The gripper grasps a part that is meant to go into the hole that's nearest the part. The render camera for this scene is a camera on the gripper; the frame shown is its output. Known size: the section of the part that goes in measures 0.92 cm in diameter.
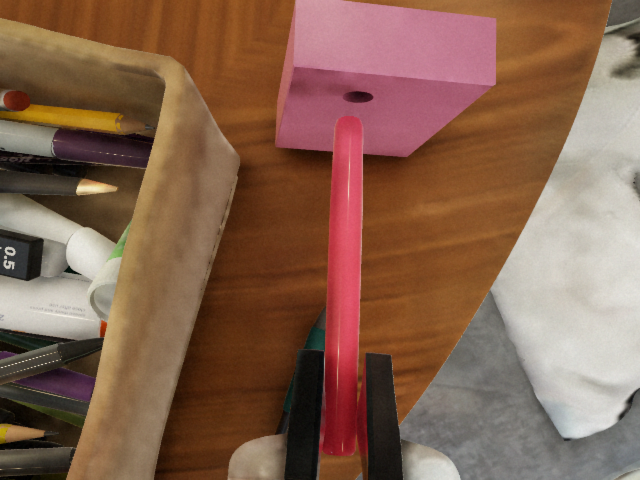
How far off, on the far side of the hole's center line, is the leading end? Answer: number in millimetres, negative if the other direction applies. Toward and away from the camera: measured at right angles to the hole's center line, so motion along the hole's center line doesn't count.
-9
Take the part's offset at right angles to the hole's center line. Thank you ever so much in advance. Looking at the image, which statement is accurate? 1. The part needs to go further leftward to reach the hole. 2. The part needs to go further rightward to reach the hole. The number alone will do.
2
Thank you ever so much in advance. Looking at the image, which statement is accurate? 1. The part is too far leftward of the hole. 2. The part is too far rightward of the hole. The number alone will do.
1
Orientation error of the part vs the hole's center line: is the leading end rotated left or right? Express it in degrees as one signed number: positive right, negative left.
0
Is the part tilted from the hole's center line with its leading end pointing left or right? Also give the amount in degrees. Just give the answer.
0°
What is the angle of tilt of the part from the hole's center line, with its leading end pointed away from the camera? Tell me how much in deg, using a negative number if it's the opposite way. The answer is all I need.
10
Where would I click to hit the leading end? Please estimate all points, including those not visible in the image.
(349, 119)
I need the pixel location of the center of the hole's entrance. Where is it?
(357, 97)
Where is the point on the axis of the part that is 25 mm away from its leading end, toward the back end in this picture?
(346, 194)
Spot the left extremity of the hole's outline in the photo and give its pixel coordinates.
(342, 96)
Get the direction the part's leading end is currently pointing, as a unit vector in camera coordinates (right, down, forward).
[0.04, -0.96, 0.27]
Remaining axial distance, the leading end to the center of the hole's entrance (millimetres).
10 mm
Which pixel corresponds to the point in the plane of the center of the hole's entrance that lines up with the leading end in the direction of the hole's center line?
(350, 86)
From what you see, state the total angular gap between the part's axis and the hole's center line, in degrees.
10
